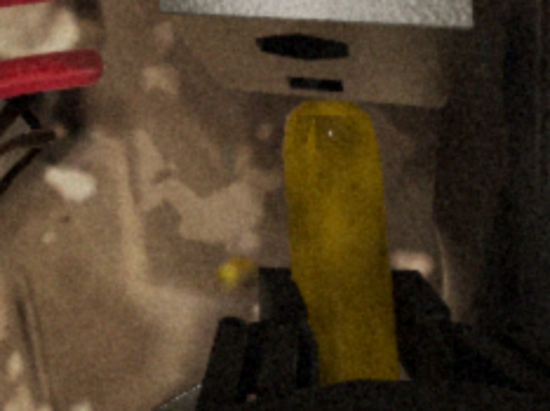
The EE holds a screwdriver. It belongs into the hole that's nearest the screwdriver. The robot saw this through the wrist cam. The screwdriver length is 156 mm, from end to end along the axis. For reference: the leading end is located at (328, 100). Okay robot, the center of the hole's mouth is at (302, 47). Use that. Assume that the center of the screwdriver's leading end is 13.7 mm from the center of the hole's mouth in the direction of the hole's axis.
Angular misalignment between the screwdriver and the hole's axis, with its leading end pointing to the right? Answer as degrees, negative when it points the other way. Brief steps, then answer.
Leading end at (328, 100)
50 mm back along its center line: (340, 310)
If it were straight, that would be at (323, 313)
The difference has a component of 18.3 px to the right
At about 4.35 px/mm, that's 18.3 / 4.35 = 4.2 mm
Its tail end leans asin(4.2 / 50) = 5° that way, so its leading end points to the left
Final answer: -5
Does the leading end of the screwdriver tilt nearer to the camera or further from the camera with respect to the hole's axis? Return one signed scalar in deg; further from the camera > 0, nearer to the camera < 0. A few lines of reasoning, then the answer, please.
If it were straight, the screwdriver would be seen about 79° from end-on
It's seen about 89° from end-on
Its tail end leans 89 - 79 = 10° further from the camera, so its leading end points nearer to the camera
Final answer: -10
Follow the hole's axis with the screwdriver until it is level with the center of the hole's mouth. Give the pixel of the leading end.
(329, 50)
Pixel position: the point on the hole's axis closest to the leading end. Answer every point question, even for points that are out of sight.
(300, 97)
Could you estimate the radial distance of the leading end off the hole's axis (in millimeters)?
7.4
